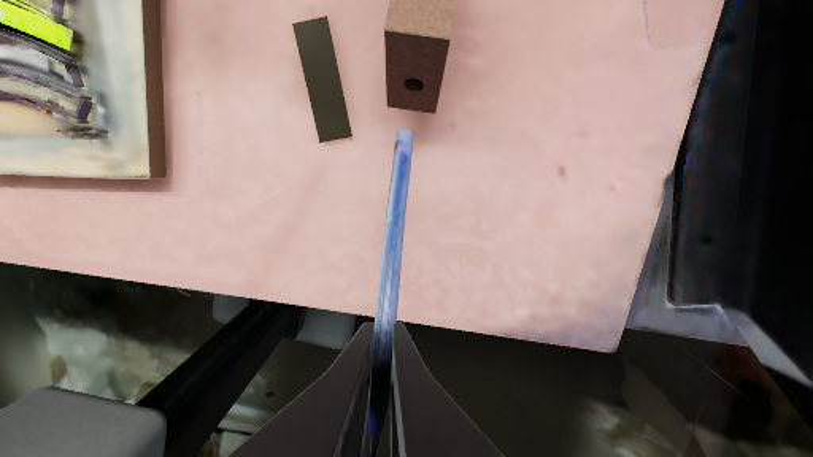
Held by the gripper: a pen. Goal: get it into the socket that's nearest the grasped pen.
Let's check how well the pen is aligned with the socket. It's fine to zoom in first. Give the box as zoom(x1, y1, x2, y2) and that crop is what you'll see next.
zoom(320, 70, 500, 250)
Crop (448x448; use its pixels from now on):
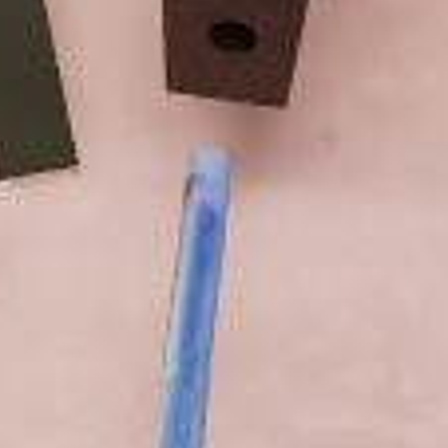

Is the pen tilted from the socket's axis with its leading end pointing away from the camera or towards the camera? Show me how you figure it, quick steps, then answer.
Leading end at (209, 160)
30 mm back along its center line: (193, 322)
If it were straight, that would be at (183, 326)
The difference has a component of 4.8 px towards the camera
At about 2.16 px/mm, that's 4.8 / 2.16 = 2.2 mm
Its back end leans asin(2.2 / 30) = 4° that way, so its leading end points away from the camera
Final answer: Away

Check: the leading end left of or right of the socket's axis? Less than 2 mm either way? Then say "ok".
ok

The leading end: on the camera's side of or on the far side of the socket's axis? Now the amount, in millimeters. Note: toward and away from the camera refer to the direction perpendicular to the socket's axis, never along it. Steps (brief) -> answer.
Leading end at (209, 160), socket at (232, 37)
Gap along the axis ≈ 22.4 mm
Pushed straight in, it lands at (227, 48)
Its miss has a component of 11.8 px away from the camera
Scale that way ≈ 3.81 px/mm
Offset = 11.8 / 3.81 = 3.1 mm
Final answer: Far side, 3.1 mm
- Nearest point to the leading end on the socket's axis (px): (213, 151)
